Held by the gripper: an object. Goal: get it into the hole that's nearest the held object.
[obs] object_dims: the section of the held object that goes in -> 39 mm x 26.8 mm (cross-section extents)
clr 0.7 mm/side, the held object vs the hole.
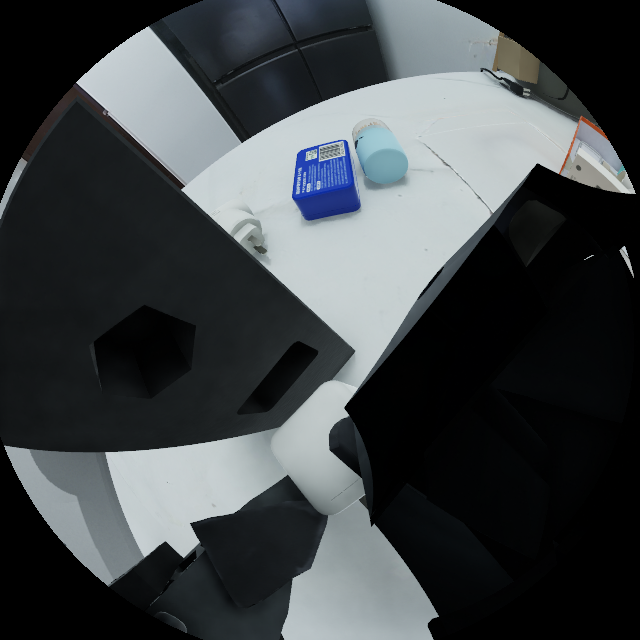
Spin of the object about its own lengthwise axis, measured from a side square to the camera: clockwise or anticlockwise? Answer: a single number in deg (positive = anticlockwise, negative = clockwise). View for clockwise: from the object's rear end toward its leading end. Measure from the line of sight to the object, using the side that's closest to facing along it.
+21
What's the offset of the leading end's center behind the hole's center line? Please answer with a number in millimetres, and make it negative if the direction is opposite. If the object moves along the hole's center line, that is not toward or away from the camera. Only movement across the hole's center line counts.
+0.8
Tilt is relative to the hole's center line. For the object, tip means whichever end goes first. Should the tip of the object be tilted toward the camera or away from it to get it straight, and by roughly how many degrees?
Toward the camera, 9°
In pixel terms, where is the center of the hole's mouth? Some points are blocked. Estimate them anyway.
x=280, y=381
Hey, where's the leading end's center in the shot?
x=311, y=411
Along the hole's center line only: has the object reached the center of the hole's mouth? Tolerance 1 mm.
No
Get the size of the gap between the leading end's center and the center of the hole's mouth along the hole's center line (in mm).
18.5 mm
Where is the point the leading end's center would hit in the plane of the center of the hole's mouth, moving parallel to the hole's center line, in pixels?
x=281, y=381
